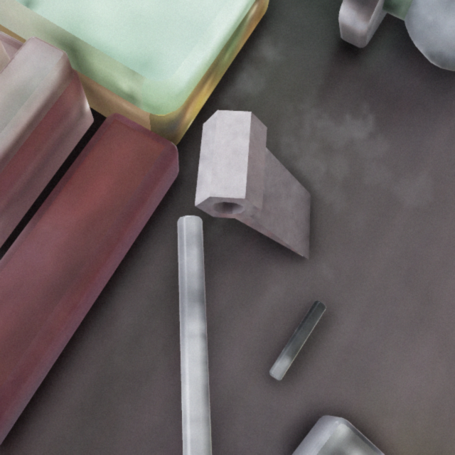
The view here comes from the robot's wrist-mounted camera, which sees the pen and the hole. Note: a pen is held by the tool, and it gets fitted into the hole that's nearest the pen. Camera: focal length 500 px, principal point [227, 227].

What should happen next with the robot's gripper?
Swing the pen's tail end 8° left, pivoting on its leading end. Shift the pen 9.9 mm right and 2.6 mm to the far side. Then push it straight in.
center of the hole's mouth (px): [228, 208]
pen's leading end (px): [189, 218]
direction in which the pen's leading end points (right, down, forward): [-0.06, -0.94, 0.33]
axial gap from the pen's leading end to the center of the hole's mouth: 4.8 mm
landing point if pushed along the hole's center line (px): [191, 201]
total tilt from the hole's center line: 8°
